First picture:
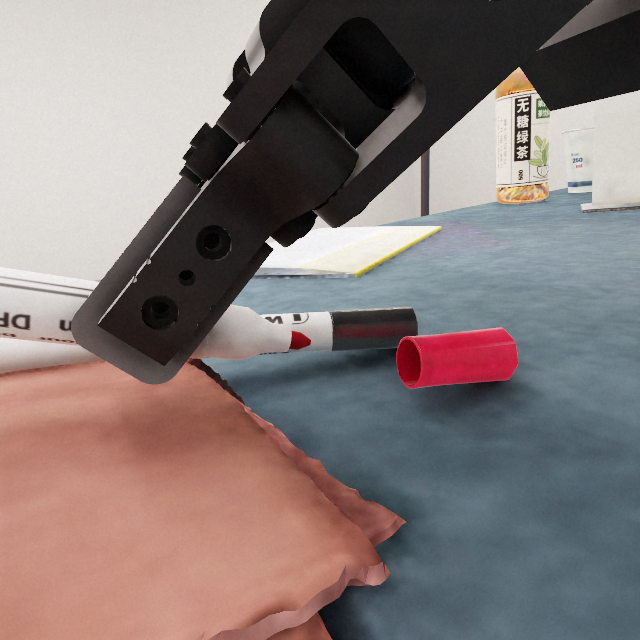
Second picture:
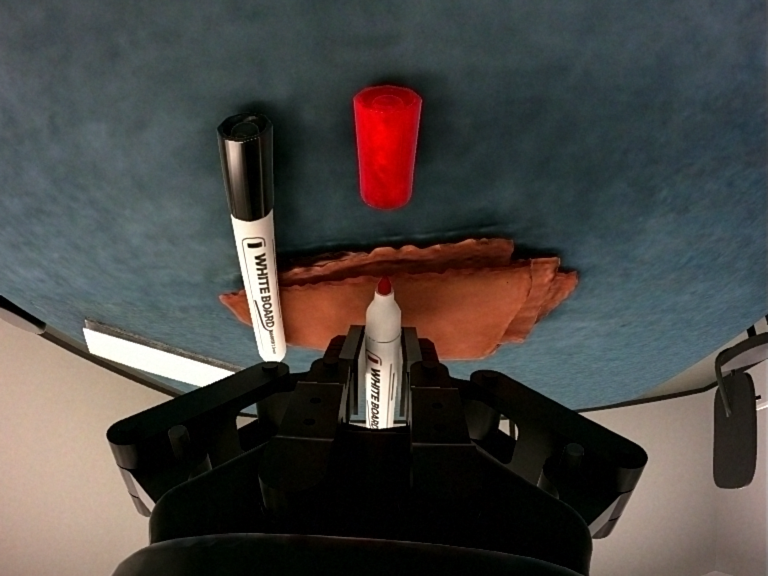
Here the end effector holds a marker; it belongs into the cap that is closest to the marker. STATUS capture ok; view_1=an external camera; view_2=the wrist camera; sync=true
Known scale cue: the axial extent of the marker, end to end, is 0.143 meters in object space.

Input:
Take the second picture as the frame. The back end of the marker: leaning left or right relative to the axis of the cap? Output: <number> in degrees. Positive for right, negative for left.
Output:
-0.7
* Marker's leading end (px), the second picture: [384, 277]
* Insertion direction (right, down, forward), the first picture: [0.95, -0.05, 0.32]
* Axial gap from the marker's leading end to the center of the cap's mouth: 29.3 mm
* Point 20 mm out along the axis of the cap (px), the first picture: [342, 368]
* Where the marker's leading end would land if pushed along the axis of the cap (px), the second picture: [386, 211]
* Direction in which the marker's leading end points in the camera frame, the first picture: [0.92, 0.14, 0.35]
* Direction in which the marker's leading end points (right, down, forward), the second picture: [0.03, -0.75, -0.66]
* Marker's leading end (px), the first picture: [309, 342]
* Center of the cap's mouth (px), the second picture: [386, 193]
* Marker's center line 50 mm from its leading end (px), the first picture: [93, 314]
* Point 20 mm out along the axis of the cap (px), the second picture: [385, 240]
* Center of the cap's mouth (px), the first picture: [408, 362]
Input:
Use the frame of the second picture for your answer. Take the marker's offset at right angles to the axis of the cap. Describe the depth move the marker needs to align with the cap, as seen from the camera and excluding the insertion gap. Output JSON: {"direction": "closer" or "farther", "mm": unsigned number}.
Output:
{"direction": "farther", "mm": 8.1}
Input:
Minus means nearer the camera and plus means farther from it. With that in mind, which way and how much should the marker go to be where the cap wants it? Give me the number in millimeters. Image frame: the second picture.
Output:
+8.1 mm
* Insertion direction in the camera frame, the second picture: [0.01, -0.61, -0.79]
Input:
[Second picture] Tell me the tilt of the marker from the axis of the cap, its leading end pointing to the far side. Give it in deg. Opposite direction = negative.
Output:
11.2
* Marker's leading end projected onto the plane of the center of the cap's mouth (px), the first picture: [411, 334]
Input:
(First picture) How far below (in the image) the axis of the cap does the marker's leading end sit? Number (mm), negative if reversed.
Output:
-7.5
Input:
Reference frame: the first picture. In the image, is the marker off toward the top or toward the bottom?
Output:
Top
